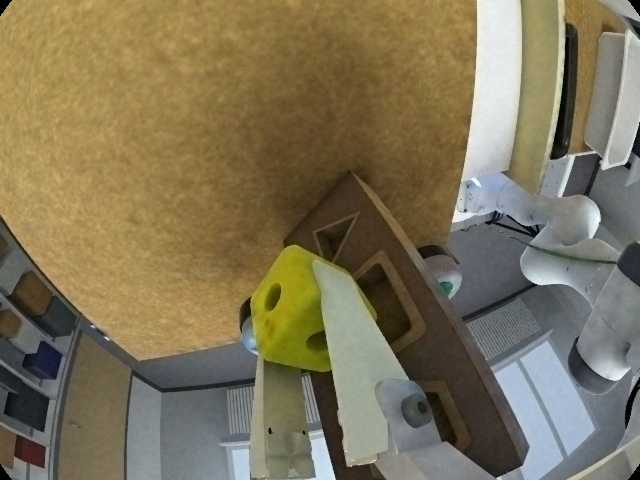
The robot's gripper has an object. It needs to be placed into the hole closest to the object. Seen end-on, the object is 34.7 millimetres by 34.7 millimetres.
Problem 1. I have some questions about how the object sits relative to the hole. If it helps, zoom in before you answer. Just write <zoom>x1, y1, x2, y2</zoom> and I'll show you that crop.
<zoom>200, 210, 430, 440</zoom>
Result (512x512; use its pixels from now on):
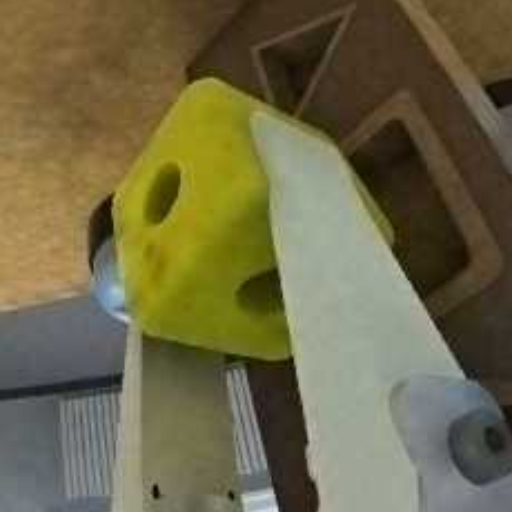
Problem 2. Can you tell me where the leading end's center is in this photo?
(312, 247)
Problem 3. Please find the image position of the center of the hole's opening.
(362, 237)
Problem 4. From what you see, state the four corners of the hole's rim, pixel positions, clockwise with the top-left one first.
(277, 215), (398, 112), (476, 262), (321, 363)
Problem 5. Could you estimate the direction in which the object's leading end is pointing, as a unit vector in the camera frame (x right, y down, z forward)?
[0.77, 0.42, 0.48]
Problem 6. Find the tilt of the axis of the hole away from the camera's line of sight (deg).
41°
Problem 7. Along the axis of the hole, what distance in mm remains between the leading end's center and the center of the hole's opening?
8 mm
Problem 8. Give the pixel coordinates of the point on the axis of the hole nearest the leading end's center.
(335, 227)
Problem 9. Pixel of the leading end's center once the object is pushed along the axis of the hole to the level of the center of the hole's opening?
(340, 256)
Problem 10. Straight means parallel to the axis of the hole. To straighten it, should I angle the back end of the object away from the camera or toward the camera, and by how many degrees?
Toward the camera, 5 degrees
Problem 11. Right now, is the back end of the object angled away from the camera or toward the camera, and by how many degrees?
Away from the camera, 5 degrees
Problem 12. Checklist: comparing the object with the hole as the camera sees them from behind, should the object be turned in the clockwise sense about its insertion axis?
Yes
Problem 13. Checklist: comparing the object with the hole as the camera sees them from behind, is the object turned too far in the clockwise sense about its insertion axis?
No
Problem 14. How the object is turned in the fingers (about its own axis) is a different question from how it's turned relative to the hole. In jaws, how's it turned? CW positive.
-12°
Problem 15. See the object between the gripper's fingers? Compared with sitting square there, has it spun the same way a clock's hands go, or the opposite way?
It has spun the opposite way to a clock's hands, by 12°.
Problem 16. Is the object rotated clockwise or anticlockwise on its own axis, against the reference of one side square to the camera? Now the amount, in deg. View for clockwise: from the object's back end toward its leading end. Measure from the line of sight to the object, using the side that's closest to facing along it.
clockwise, 32°
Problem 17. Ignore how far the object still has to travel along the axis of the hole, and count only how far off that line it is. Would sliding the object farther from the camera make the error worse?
Yes
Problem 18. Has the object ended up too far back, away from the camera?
Yes
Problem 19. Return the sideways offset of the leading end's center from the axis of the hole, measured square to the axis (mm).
7 mm
